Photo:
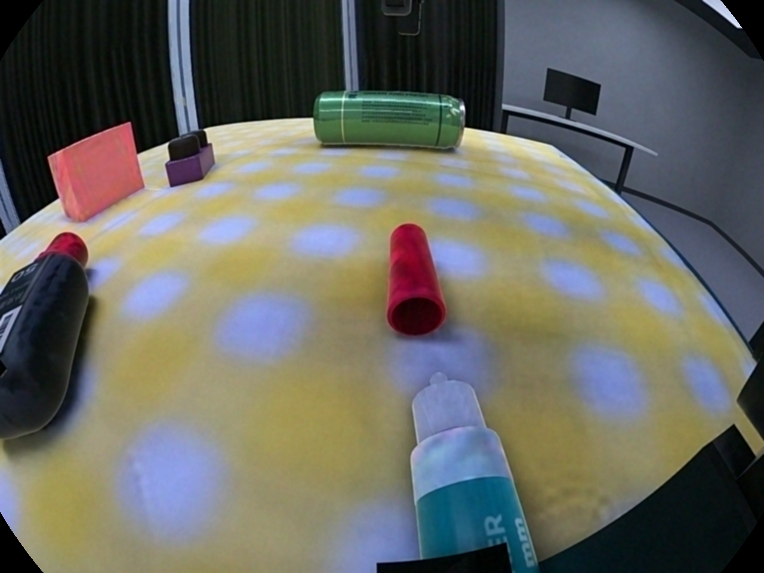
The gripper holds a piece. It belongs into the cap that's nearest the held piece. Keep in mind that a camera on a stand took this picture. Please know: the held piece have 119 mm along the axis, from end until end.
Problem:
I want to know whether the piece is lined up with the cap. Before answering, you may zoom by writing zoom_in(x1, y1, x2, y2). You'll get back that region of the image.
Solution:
zoom_in(220, 143, 650, 573)
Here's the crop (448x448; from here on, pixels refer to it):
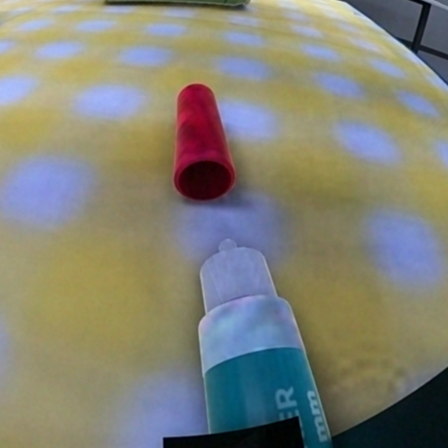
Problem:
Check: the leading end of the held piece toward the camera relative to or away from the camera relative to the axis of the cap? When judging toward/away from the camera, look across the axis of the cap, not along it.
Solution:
toward
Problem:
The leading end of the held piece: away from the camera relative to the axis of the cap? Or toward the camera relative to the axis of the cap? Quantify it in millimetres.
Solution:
toward, 4.3 mm
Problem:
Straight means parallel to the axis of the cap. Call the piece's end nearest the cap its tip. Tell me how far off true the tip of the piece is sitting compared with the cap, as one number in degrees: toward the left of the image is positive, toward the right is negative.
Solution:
4.5°
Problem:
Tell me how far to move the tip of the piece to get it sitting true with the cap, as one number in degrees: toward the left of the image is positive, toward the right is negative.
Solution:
-4.5°
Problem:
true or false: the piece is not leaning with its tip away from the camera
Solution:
false
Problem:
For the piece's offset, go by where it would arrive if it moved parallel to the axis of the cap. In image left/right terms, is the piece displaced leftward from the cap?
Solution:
No
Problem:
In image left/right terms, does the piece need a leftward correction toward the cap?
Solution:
Yes
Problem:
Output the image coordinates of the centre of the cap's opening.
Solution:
[204, 180]
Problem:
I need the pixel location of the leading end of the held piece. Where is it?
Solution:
[226, 241]
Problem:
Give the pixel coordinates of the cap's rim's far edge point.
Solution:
[207, 198]
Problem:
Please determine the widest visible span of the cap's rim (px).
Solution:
52 px
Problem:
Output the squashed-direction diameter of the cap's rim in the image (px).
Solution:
38 px
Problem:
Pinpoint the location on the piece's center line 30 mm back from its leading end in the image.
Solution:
[259, 384]
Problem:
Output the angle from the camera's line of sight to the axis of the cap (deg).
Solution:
43.8°
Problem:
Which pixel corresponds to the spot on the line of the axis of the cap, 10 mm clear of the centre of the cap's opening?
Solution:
[208, 209]
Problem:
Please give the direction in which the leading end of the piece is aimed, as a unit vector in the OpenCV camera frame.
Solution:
[-0.05, -0.50, 0.86]
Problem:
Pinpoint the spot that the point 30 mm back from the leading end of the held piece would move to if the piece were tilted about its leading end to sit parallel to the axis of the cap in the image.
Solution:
[243, 391]
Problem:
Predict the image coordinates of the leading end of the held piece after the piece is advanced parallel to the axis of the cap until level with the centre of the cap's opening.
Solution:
[215, 167]
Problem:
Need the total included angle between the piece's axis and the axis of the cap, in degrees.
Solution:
8.1°
